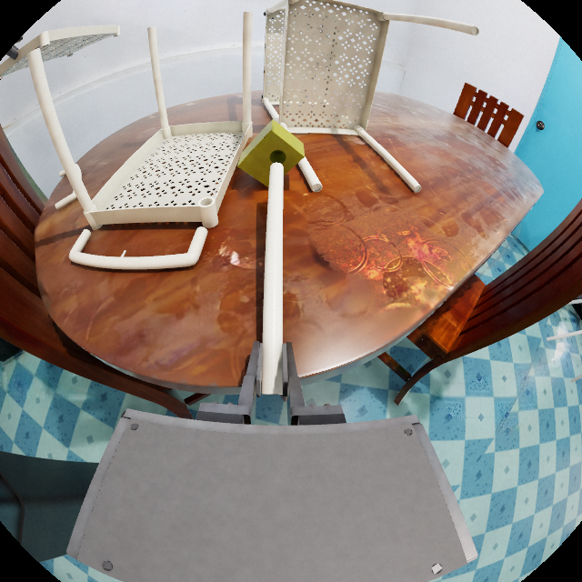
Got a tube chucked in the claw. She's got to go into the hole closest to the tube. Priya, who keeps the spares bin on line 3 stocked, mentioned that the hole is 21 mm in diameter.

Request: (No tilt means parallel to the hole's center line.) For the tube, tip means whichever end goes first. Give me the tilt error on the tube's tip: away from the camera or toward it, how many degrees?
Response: Toward the camera, 10°
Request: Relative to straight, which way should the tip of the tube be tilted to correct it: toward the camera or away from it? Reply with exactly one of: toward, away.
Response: away
